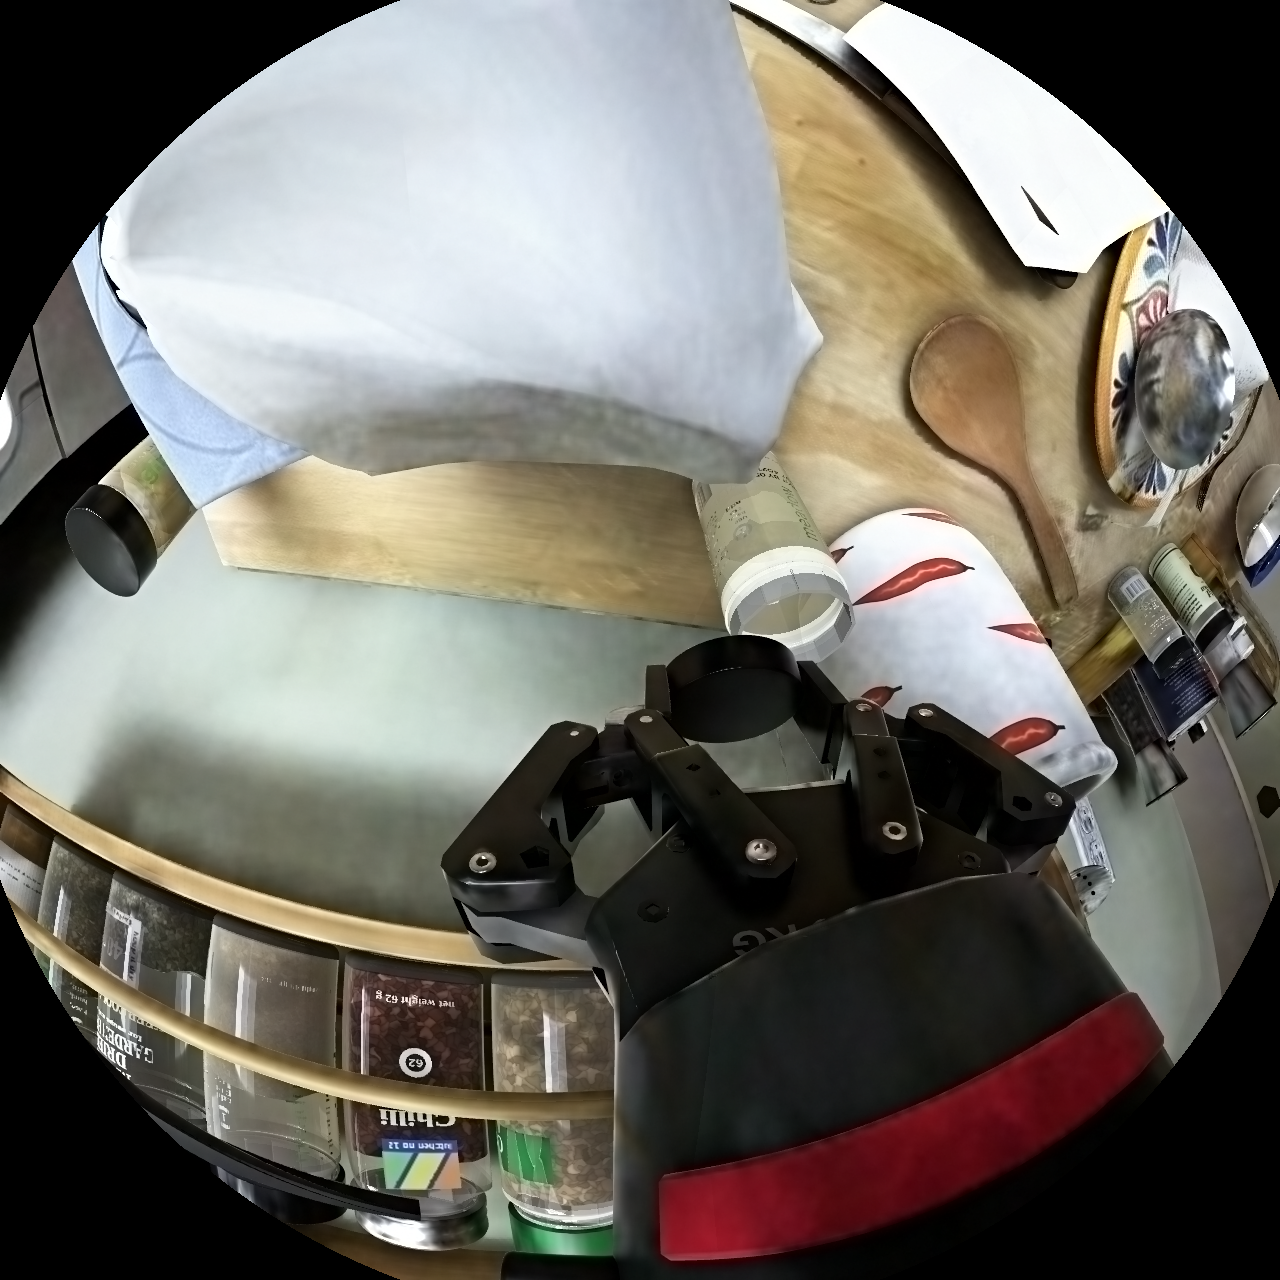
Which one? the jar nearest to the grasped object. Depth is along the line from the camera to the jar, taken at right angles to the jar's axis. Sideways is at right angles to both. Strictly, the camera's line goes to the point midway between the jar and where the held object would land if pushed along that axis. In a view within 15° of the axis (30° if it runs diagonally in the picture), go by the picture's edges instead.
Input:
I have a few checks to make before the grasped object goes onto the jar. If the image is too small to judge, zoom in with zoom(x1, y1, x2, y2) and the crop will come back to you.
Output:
zoom(500, 460, 900, 860)
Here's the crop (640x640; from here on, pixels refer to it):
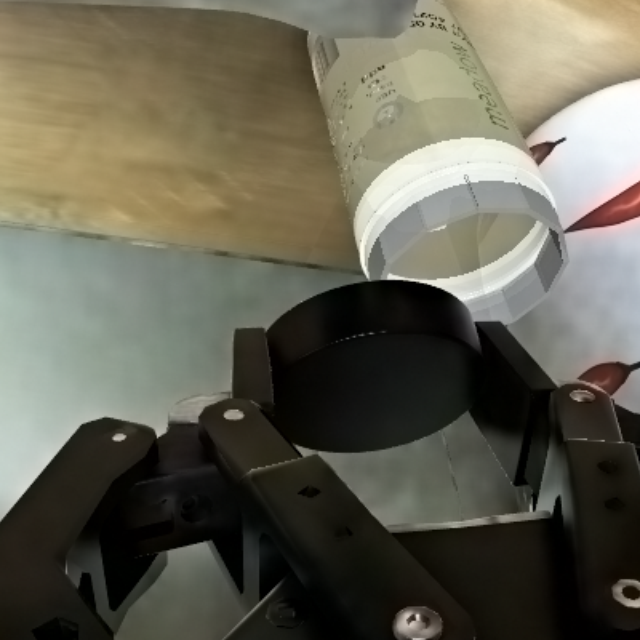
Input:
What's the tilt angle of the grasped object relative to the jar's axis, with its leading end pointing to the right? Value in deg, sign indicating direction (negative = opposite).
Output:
0.5
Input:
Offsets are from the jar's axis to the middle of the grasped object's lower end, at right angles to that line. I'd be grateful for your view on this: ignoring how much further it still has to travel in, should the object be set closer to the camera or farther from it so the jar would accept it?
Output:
closer
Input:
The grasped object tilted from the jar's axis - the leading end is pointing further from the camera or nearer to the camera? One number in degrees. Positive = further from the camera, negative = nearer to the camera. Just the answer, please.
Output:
1.1
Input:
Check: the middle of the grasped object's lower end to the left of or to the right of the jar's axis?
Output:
left
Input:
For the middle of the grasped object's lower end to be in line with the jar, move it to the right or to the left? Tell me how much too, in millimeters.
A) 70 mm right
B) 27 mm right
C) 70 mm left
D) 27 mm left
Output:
B
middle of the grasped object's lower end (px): (366, 351)
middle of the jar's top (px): (474, 279)
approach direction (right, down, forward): [-0.06, -0.77, 0.64]
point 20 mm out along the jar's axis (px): (499, 355)
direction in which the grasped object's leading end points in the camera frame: [-0.04, -0.76, 0.65]
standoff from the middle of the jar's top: 4 mm
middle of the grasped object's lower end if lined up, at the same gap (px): (479, 294)
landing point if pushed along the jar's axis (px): (363, 337)
